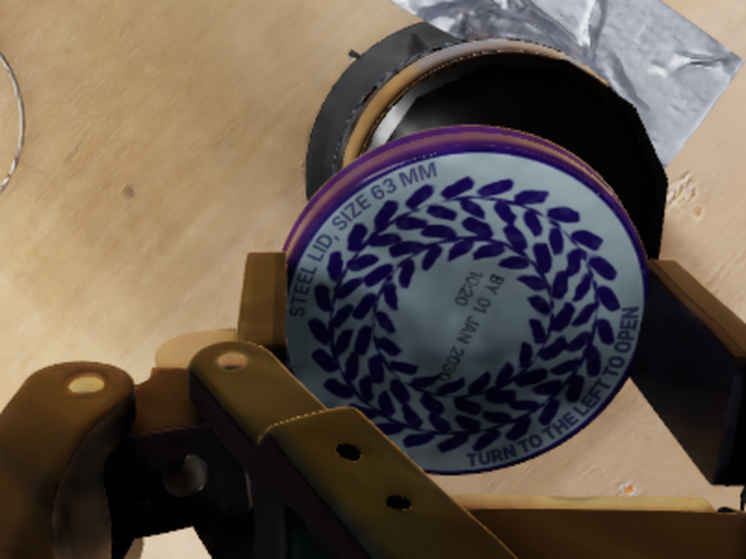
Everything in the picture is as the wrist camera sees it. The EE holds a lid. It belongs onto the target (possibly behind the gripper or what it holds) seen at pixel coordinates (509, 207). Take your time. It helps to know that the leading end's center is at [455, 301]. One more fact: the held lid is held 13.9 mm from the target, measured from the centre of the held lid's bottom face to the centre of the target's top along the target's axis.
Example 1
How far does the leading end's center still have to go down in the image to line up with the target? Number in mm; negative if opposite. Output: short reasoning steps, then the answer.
Leading end at [455, 301], target at [509, 207]
Gap along the axis ≈ 13.9 mm
Pushed straight on, it lands at [451, 288]
Its miss has a component of 82.0 px down in the image
Scale that way ≈ 5.07 px/mm
Offset = 82.0 / 5.07 = 16.2 mm
=> -16.2
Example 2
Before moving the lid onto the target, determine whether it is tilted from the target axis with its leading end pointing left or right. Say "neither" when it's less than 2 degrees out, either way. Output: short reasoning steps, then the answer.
Leading end at [455, 301]
10 mm back along its center line: [465, 328]
If it were straight, that would be at [458, 312]
The difference has a component of 7.7 px right
At about 5.91 px/mm, that's 7.7 / 5.91 = 1.3 mm
Its rear end leans asin(1.3 / 10) = 7° that way, so its leading end points left
=> left
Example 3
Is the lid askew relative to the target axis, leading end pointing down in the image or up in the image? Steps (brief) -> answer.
Leading end at [455, 301]
10 mm back along its center line: [465, 328]
If it were straight, that would be at [458, 312]
The difference has a component of 16.0 px down in the image
At about 5.72 px/mm, that's 16.0 / 5.72 = 2.8 mm
Its rear end leans asin(2.8 / 10) = 16° that way, so its leading end points up in the image
=> up
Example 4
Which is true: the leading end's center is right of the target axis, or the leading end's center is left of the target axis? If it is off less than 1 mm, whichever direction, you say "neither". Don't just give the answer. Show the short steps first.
Leading end at [455, 301], target at [509, 207]
Gap along the axis ≈ 13.9 mm
Pushed straight on, it lands at [451, 288]
Its miss has a component of 55.5 px left
Scale that way ≈ 5.2 px/mm
Offset = 55.5 / 5.2 = 10.7 mm
=> left
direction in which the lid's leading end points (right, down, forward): [0.00, -0.38, 0.93]
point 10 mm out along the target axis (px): [515, 212]
